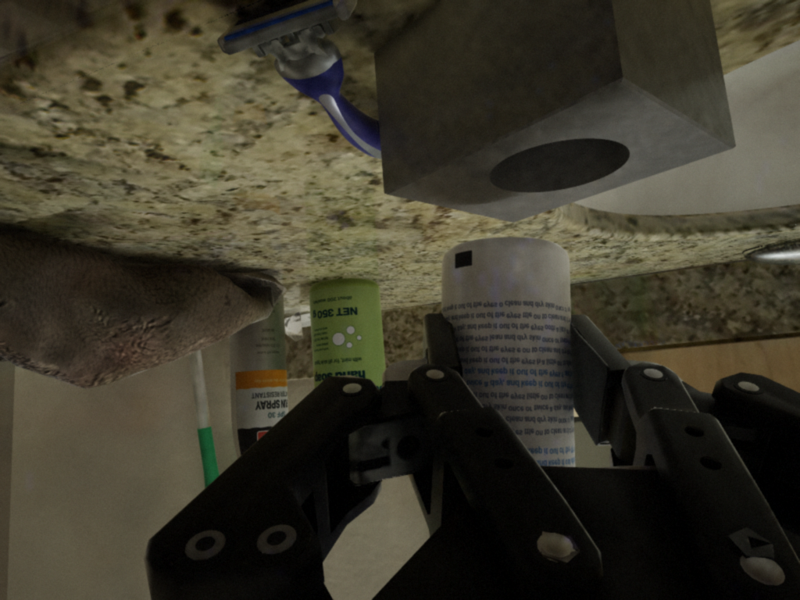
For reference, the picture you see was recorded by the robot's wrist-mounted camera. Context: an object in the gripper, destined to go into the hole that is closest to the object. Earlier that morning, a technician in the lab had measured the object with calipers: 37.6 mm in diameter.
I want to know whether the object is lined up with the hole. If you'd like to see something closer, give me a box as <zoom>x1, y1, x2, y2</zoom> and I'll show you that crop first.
<zoom>290, 0, 720, 430</zoom>
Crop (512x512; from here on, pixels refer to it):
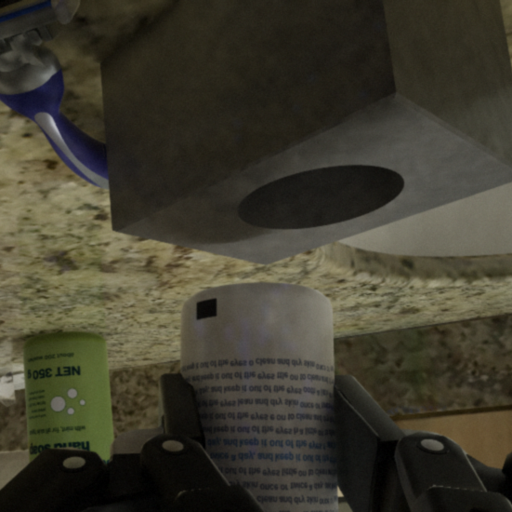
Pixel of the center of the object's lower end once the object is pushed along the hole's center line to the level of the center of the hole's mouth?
(247, 226)
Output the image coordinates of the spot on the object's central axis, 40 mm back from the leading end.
(256, 457)
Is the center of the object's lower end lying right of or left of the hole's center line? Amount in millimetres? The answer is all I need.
left, 18 mm
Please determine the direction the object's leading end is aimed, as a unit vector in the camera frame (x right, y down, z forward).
[0.02, -0.99, 0.16]
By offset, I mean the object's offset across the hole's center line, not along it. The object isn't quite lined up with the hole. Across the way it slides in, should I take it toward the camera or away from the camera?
toward
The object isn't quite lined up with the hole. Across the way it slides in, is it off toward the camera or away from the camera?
away
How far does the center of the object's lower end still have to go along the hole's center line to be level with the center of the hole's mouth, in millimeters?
19 mm
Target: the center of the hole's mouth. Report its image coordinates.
(318, 200)
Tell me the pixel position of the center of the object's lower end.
(254, 298)
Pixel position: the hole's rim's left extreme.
(237, 213)
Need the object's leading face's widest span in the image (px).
143 px
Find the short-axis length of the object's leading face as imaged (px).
34 px
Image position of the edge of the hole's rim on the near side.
(319, 168)
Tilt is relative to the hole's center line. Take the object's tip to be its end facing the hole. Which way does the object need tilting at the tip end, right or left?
Left
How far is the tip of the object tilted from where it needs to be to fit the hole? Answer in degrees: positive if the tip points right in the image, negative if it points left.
+5°
